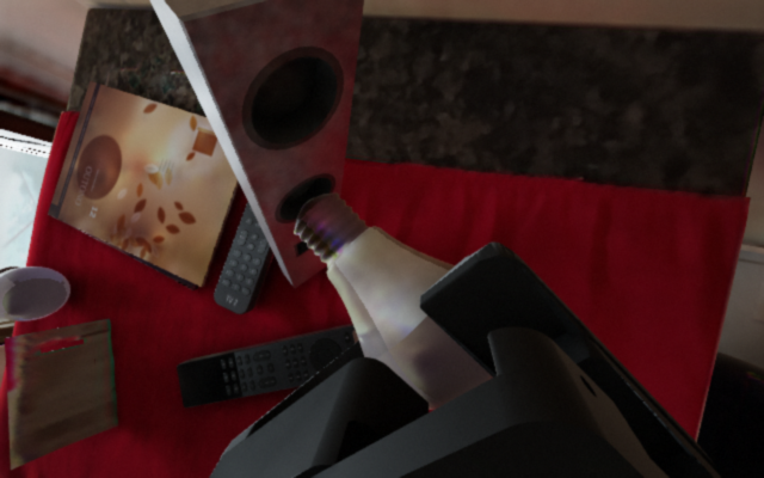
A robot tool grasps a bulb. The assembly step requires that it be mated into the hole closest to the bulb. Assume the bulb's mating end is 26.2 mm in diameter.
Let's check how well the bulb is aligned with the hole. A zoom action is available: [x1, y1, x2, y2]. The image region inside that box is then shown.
[200, 60, 500, 360]
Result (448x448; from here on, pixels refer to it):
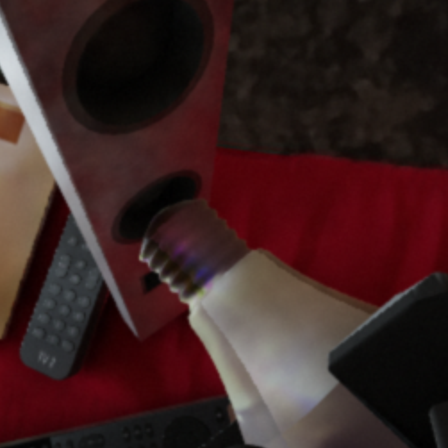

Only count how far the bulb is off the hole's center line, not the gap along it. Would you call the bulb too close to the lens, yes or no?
Yes

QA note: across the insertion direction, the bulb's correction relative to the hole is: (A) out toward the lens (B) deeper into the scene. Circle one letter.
B

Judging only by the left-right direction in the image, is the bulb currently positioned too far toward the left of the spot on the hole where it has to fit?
Yes

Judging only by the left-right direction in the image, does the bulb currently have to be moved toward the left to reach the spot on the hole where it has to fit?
No

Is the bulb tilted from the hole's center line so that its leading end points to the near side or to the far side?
Near side

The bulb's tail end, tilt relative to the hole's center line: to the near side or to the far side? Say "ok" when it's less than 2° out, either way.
Far side

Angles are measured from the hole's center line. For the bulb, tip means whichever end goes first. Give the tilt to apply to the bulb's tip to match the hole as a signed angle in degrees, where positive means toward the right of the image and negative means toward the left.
+5°

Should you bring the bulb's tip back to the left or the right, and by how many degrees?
The right, 5°
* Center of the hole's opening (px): (159, 209)
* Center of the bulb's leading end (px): (160, 216)
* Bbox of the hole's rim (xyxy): [118, 176, 195, 239]
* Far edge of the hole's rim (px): (170, 223)
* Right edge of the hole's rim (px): (195, 182)
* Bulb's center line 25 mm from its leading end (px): (218, 275)
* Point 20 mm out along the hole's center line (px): (197, 257)
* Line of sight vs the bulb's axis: 73°
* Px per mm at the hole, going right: 3.2
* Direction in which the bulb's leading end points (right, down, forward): [-0.70, -0.72, 0.03]
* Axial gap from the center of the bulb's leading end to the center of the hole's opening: 4 mm
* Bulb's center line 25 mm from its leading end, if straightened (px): (211, 279)
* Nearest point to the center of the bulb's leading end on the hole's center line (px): (167, 219)
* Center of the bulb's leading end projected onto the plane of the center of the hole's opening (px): (152, 205)
